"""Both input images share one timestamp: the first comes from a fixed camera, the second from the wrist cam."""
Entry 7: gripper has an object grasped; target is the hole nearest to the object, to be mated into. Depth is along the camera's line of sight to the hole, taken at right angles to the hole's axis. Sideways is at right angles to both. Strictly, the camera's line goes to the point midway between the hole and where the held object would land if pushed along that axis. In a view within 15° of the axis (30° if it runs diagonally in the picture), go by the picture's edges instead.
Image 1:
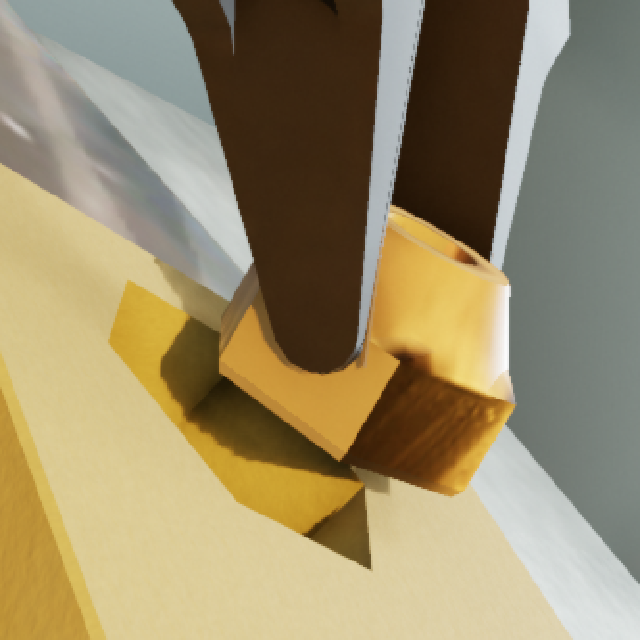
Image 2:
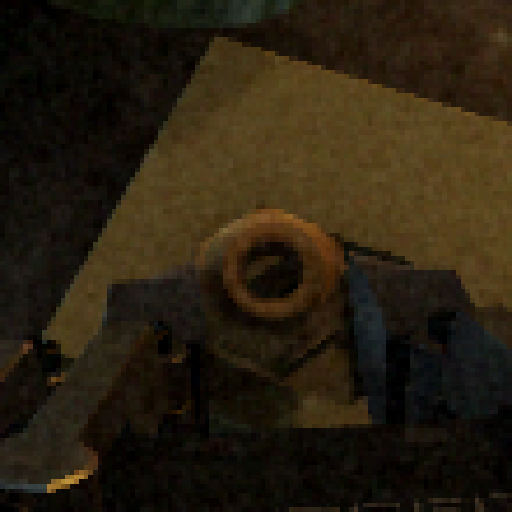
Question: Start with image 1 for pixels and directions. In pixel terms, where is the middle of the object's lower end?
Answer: (331, 410)
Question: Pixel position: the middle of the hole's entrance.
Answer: (243, 417)
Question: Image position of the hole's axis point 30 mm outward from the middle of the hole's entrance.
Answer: (484, 169)
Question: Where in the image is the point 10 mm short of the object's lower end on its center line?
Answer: (386, 317)
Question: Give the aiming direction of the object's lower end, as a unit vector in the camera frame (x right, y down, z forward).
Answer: [-0.47, 0.87, 0.15]
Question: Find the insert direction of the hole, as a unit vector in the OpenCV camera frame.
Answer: [-0.65, 0.73, 0.21]
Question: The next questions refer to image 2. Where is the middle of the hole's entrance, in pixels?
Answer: (334, 316)
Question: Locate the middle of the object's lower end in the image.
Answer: (269, 302)
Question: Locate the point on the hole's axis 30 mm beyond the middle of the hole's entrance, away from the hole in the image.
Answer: (332, 222)
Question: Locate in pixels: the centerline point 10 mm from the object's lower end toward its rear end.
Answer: (271, 285)
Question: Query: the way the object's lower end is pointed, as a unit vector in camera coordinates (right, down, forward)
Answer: [-0.02, 0.50, 0.86]
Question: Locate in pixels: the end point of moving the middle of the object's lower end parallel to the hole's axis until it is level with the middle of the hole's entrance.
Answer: (270, 312)
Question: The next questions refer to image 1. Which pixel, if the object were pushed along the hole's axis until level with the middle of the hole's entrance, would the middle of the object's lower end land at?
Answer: (306, 436)
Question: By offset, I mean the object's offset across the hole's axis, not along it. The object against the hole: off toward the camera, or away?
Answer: away
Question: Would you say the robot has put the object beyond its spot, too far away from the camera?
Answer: Yes
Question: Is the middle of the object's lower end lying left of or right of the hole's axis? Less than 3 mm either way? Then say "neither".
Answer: right
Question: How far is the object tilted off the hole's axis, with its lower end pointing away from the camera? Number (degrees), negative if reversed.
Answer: -1
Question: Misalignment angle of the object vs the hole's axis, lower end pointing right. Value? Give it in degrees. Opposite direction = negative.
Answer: 13
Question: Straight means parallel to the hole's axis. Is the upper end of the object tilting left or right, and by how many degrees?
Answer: Left, 13 degrees
